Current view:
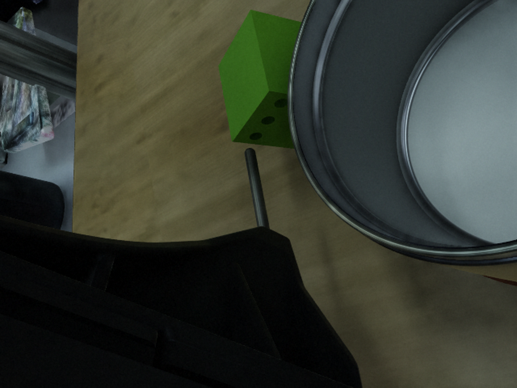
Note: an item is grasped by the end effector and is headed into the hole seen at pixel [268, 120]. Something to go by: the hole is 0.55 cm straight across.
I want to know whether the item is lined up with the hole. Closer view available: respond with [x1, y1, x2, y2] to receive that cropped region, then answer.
[170, 70, 320, 220]
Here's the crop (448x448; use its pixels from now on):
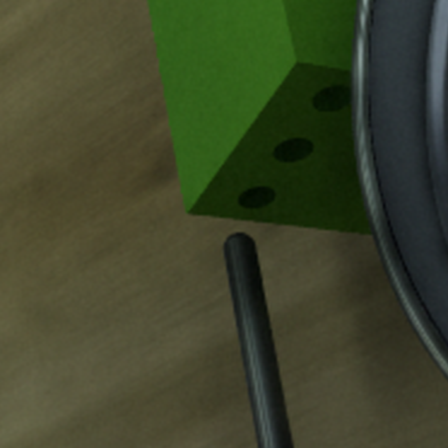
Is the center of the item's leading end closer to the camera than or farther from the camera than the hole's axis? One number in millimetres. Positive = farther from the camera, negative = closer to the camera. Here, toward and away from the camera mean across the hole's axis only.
-3.9
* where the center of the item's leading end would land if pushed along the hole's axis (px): (220, 148)
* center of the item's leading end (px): (237, 238)
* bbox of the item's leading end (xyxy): [221, 230, 253, 247]
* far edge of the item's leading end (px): (239, 246)
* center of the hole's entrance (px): (293, 150)
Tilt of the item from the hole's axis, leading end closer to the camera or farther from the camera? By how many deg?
0°
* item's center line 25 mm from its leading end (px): (269, 413)
